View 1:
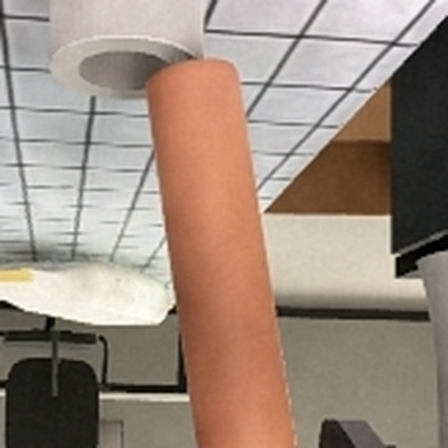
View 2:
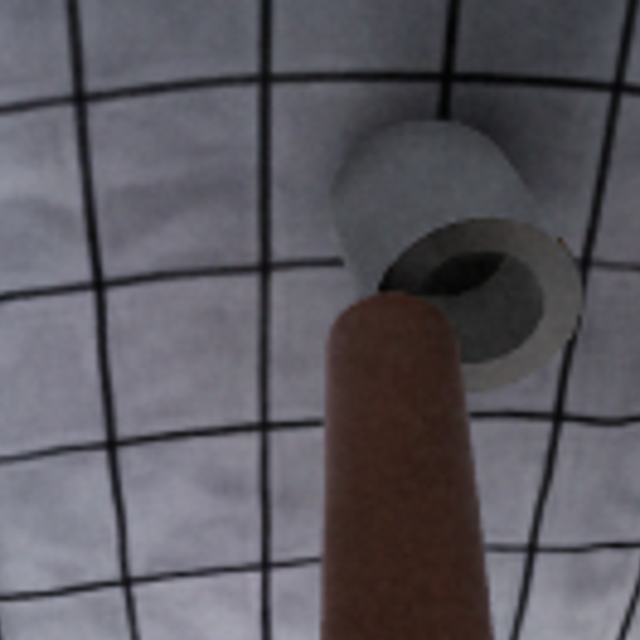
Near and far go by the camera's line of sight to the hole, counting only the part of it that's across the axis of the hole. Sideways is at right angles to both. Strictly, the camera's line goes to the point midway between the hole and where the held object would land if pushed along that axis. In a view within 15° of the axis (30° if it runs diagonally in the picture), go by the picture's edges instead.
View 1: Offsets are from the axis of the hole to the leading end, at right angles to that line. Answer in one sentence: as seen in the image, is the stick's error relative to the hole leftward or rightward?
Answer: Its error is rightward.
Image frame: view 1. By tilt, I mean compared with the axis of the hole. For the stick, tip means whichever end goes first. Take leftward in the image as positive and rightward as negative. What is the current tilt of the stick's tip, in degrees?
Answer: 9.8°
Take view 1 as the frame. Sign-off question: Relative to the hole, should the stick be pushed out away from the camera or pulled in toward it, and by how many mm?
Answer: Out away from the camera, 4.0 mm
